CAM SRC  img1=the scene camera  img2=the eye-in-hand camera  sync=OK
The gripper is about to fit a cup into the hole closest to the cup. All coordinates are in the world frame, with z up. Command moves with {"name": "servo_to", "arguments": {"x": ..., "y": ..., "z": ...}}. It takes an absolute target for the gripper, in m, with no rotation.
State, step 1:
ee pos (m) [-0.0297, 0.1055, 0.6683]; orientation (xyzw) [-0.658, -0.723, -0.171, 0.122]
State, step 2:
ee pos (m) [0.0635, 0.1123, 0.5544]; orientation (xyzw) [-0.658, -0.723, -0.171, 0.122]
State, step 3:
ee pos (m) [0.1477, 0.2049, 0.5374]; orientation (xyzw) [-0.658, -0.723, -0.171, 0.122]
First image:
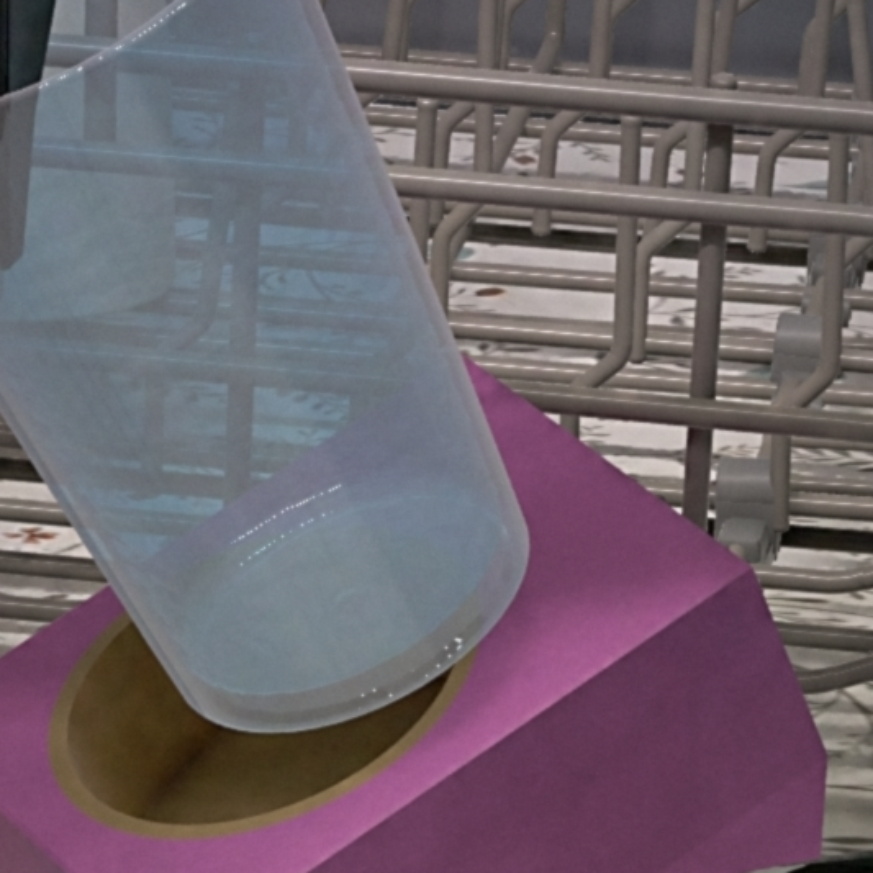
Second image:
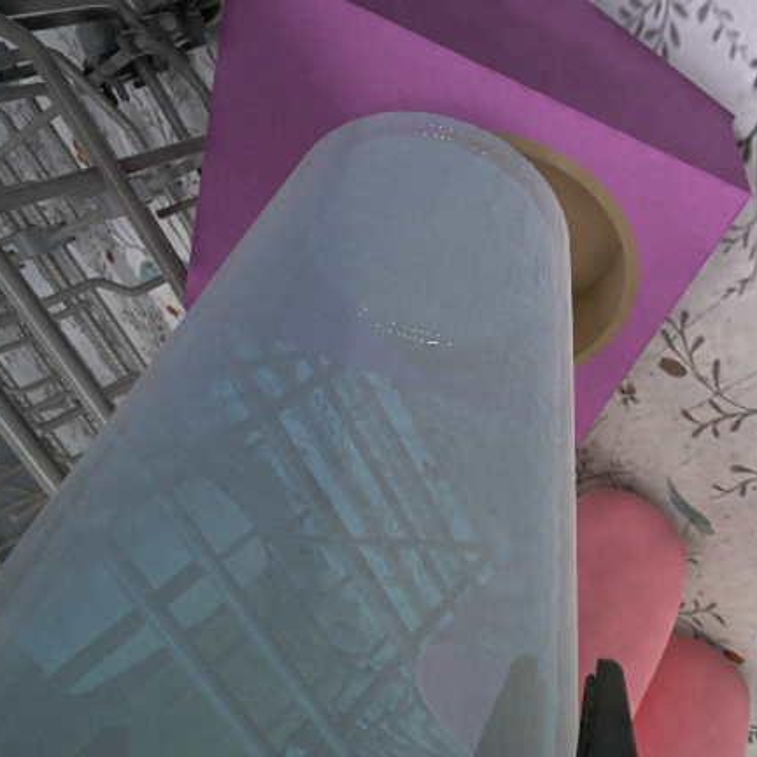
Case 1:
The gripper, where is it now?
[0.1477, 0.2049, 0.5374]
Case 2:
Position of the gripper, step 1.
[-0.0297, 0.1055, 0.6683]
